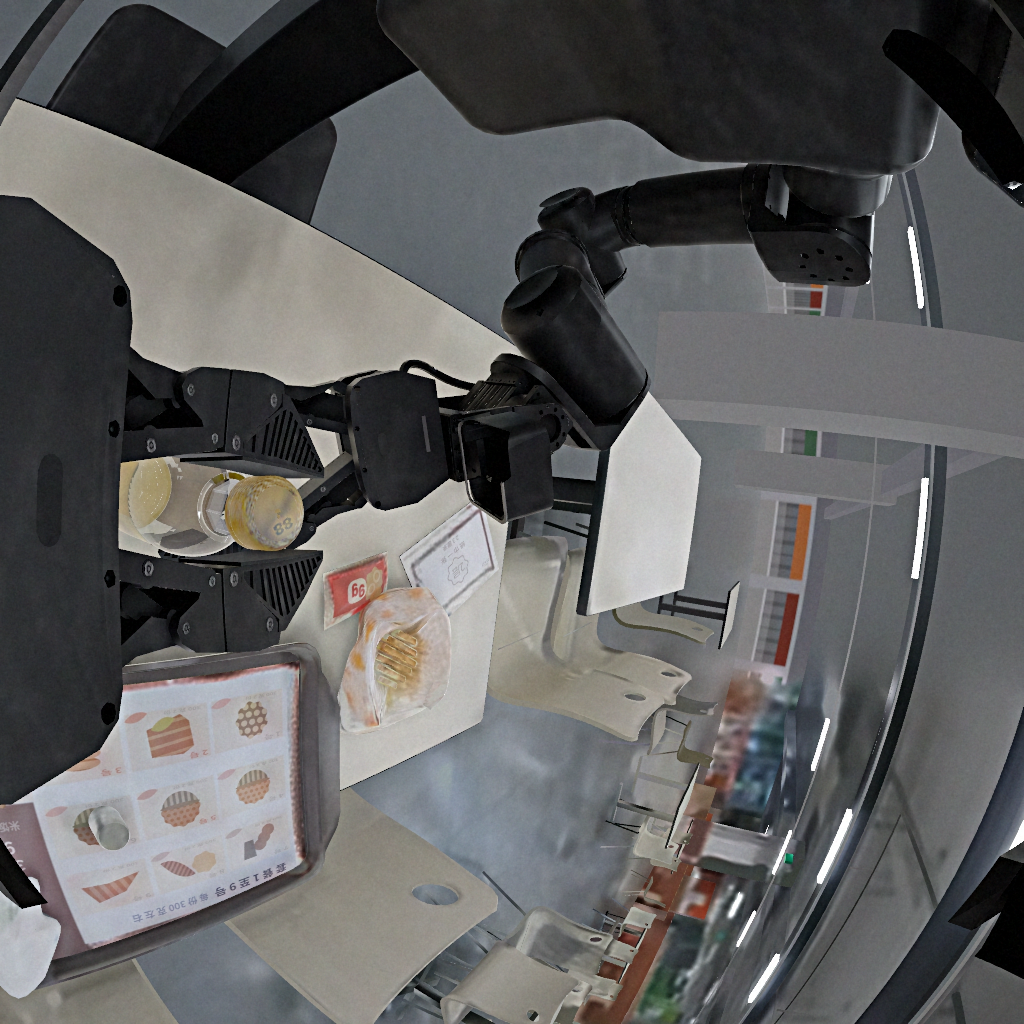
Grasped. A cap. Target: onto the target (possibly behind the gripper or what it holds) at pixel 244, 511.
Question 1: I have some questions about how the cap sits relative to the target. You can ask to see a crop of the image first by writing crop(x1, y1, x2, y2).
crop(190, 430, 310, 550)
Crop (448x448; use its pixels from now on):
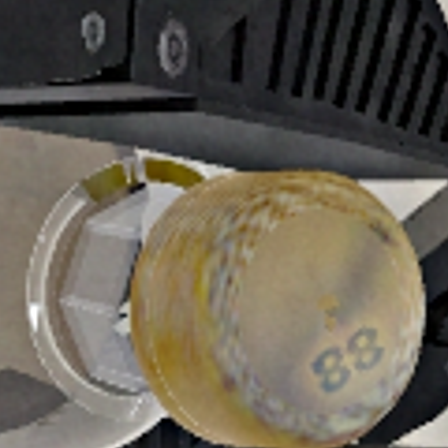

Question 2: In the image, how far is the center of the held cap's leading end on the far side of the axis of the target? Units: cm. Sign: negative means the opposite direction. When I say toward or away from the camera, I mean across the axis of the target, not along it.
0.23

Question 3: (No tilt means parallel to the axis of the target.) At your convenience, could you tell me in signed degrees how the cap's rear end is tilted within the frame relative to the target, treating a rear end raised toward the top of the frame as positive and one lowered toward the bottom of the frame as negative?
+5°

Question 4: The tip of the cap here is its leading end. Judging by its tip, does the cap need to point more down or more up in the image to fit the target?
up

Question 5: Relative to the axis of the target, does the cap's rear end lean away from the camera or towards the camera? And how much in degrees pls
Away, 1 degree
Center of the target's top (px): [201, 304]
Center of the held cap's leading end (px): [241, 309]
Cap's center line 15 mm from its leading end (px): [314, 311]
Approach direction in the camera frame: [-0.86, -0.10, 0.50]
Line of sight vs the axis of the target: 30 degrees
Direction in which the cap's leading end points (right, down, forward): [-0.88, -0.01, 0.48]
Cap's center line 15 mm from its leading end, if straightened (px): [311, 322]
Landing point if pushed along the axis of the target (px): [218, 304]
